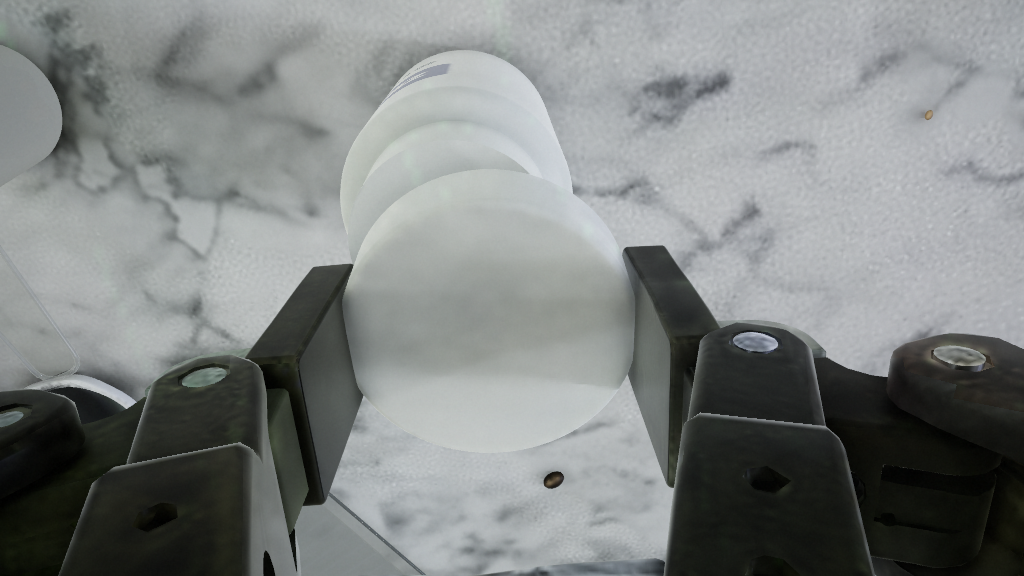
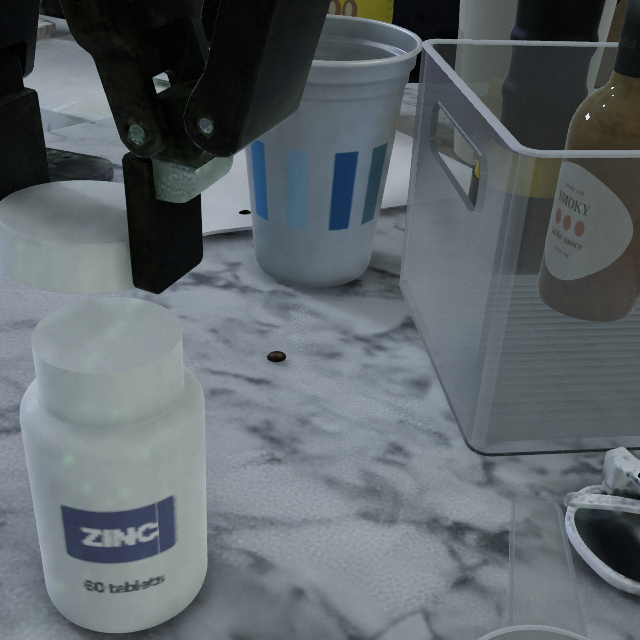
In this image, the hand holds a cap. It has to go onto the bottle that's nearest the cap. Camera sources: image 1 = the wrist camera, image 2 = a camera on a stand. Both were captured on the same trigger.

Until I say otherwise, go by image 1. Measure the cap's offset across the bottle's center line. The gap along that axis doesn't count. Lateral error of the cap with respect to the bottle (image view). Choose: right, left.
Right

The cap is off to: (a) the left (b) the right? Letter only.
b

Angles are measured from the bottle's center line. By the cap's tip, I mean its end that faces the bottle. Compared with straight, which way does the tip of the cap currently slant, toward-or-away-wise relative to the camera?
Toward the camera

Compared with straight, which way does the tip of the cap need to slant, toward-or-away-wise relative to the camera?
Away from the camera

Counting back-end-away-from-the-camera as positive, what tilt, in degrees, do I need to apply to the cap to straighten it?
-4.0 degrees

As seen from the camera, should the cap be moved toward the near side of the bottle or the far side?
near

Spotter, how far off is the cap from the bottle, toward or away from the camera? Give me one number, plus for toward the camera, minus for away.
-2.0 mm
